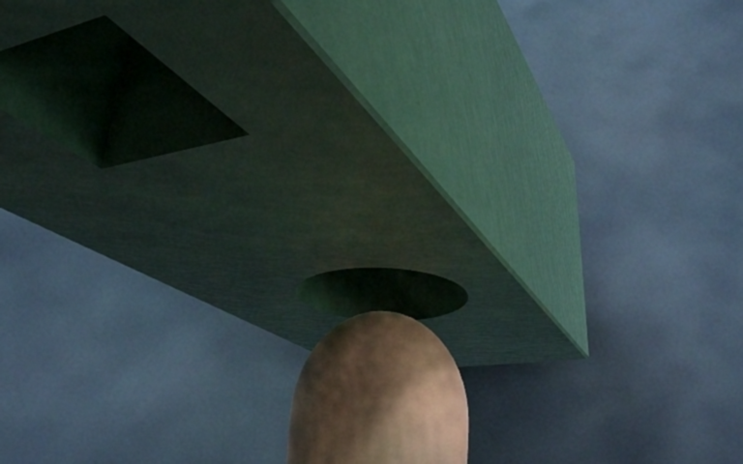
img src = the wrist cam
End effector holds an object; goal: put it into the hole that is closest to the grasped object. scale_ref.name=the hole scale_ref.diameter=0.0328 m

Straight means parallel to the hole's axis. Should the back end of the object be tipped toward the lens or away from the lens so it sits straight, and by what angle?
Toward the lens, 4°
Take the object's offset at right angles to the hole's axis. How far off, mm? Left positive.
-0.7 mm
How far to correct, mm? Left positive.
0.7 mm
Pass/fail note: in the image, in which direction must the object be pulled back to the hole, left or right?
Left
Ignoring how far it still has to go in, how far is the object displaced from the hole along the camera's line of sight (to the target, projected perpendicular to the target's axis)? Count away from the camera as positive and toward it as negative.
-3.4 mm
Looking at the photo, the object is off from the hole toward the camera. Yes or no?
Yes
